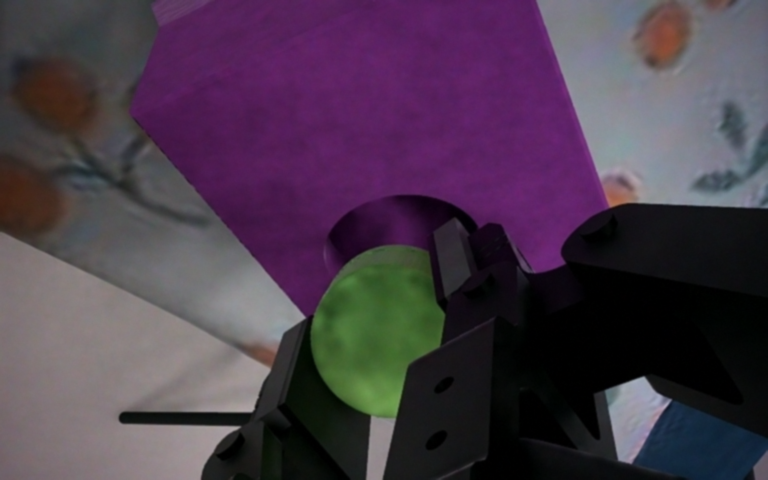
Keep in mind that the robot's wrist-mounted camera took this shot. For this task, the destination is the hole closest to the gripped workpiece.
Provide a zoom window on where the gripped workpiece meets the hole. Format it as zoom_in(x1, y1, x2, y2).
zoom_in(240, 170, 540, 470)
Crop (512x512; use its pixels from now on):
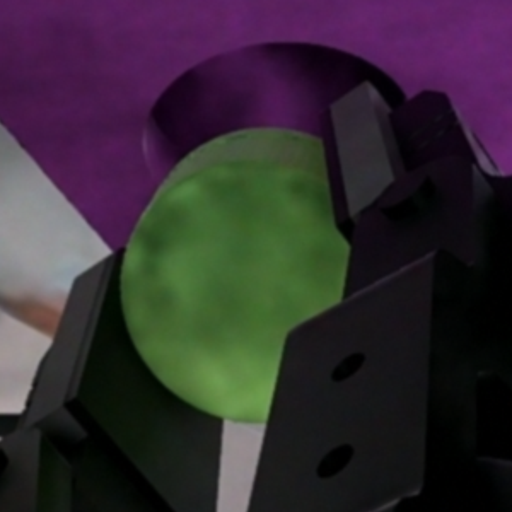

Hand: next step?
Swing the gripped workpiece's tail end 6° right and 34° away from the camera, pivoting on its leading end. Move the gripped workpiece 2.0 mm right and 4.4 mm towards the camera. Then slide it straight in.

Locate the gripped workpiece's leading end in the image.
[270, 251]

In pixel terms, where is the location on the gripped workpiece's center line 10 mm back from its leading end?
[261, 277]

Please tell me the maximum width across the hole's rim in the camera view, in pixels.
274

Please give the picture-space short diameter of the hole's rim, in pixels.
190

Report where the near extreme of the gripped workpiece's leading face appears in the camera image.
[271, 126]

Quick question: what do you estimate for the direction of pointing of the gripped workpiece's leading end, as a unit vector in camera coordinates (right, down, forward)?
[0.11, -0.19, 0.98]

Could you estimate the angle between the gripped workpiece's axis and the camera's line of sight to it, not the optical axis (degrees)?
18

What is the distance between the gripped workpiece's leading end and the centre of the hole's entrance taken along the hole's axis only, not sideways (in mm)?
13.3

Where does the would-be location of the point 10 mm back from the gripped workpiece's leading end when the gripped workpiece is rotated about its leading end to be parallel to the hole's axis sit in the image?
[273, 319]

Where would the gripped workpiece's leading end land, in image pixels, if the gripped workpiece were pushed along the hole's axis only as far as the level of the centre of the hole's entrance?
[265, 170]
